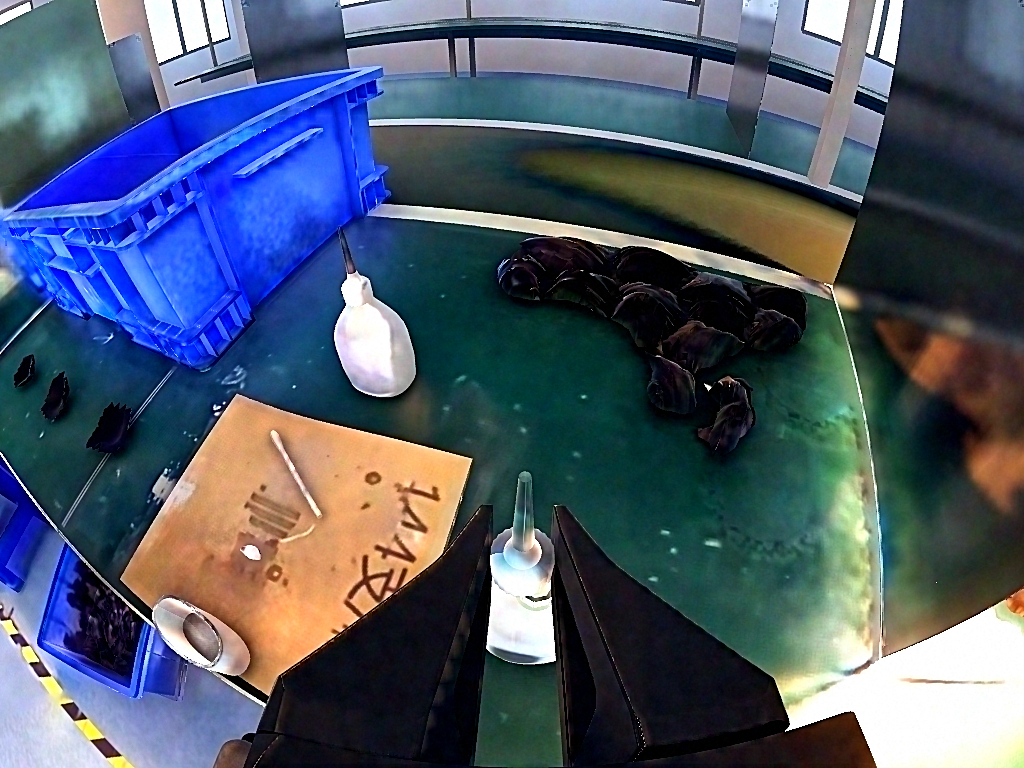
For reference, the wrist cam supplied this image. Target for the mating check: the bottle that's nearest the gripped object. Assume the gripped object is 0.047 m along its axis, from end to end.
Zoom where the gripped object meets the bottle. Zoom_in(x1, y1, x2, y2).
zoom_in(440, 440, 640, 640)
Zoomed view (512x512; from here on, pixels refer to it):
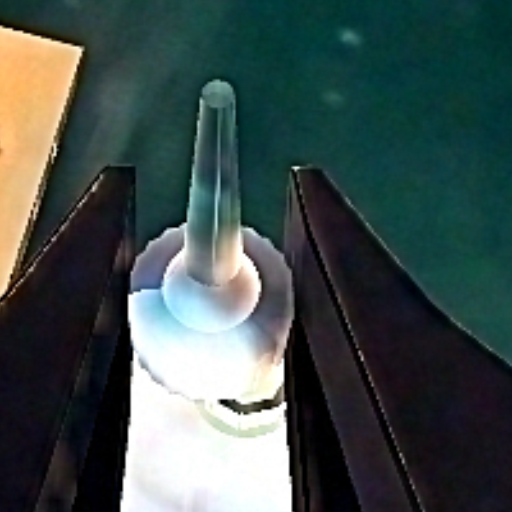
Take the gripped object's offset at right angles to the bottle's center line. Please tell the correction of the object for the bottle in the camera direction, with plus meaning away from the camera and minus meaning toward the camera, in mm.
+3.5 mm
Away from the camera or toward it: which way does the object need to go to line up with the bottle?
away
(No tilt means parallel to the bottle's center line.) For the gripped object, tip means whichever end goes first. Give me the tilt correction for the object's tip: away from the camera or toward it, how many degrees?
Away from the camera, 2°
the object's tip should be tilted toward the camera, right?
no
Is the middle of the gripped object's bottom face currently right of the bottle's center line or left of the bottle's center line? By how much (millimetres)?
Left, 4.7 mm
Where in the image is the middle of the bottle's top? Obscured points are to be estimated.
[249, 368]
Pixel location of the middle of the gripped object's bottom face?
[209, 328]
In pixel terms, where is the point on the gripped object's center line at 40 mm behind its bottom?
[215, 141]
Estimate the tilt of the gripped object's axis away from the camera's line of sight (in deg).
20 degrees
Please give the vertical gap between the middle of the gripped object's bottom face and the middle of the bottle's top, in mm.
26.0 mm
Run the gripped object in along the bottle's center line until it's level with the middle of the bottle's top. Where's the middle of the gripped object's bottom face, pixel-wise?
[208, 392]
